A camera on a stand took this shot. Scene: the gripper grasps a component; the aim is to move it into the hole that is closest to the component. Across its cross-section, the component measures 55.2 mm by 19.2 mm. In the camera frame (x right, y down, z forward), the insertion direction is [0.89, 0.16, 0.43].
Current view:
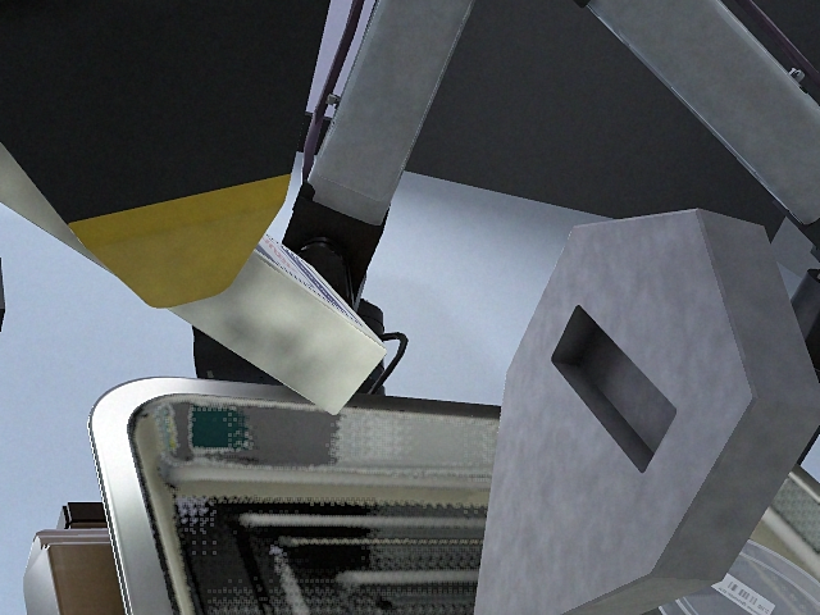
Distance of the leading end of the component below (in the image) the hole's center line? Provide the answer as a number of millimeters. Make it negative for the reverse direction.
-0.2
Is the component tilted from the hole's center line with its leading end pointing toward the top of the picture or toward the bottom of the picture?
down
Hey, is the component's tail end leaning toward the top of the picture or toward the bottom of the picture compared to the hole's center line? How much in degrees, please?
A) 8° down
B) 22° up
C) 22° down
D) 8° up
B
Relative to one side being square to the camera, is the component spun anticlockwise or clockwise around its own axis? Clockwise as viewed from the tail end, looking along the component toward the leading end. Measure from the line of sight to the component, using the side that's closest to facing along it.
clockwise
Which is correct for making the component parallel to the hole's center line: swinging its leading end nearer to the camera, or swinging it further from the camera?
nearer
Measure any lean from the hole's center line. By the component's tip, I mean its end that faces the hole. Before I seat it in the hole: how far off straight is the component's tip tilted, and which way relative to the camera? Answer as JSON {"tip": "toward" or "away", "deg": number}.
{"tip": "away", "deg": 11}
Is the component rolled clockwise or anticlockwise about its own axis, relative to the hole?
anticlockwise
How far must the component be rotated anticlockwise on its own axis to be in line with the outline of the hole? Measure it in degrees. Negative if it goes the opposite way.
-9
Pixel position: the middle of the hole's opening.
(607, 382)
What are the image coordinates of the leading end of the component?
(324, 335)
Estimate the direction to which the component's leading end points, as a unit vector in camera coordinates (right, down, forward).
[0.67, 0.52, 0.53]
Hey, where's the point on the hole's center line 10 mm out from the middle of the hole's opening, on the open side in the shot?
(578, 378)
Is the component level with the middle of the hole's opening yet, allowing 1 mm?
no
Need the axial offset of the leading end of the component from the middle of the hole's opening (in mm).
86.2 mm
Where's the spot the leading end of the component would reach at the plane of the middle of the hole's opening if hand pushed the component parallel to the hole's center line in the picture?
(608, 382)
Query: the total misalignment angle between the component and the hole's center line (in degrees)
24°
